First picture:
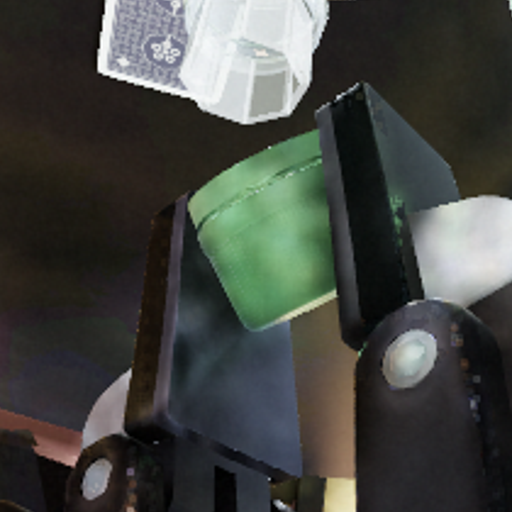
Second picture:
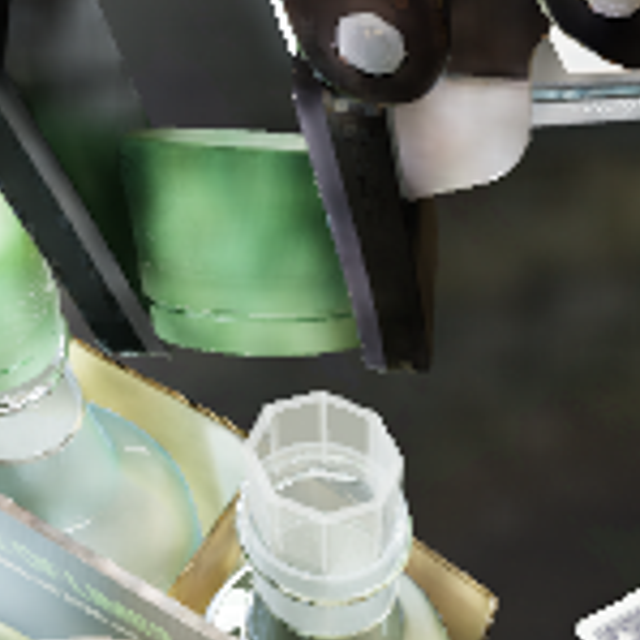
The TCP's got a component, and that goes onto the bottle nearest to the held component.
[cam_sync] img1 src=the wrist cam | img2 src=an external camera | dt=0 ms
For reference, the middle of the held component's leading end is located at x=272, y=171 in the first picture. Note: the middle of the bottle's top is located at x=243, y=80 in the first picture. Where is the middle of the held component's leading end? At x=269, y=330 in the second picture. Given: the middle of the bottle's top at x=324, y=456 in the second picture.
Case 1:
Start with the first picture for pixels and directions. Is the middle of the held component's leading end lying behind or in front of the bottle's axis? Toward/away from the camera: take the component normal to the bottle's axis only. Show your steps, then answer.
The first picture: leading end at x=272, y=171, bottle at x=243, y=80
The second picture: leading end at x=269, y=330, bottle at x=324, y=456
Let g be the gap along the axis, d the offset away from the first picture's camera, and s the offset to the right in the first picture
s ≈ 5.8 mm
In the first picture it looks 11.8 mm out along the axis: 0.71 g + 0.71 d - 0.03 s = 11.8
In the second picture it looks -5.7 mm across the axis (right is positive): 0.78 d - 0.63 s = -5.7
Solving: g = 19.5 mm, d = -2.6 mm
So: In front
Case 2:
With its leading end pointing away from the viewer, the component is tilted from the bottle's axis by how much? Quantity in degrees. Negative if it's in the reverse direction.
-21
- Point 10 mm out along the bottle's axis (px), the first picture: x=236, y=127
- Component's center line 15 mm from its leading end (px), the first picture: x=322, y=269
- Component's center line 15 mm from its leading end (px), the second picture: x=249, y=179
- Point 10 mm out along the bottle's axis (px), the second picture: x=323, y=408
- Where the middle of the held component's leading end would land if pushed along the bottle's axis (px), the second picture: x=279, y=434
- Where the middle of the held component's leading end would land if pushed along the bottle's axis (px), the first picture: x=281, y=73
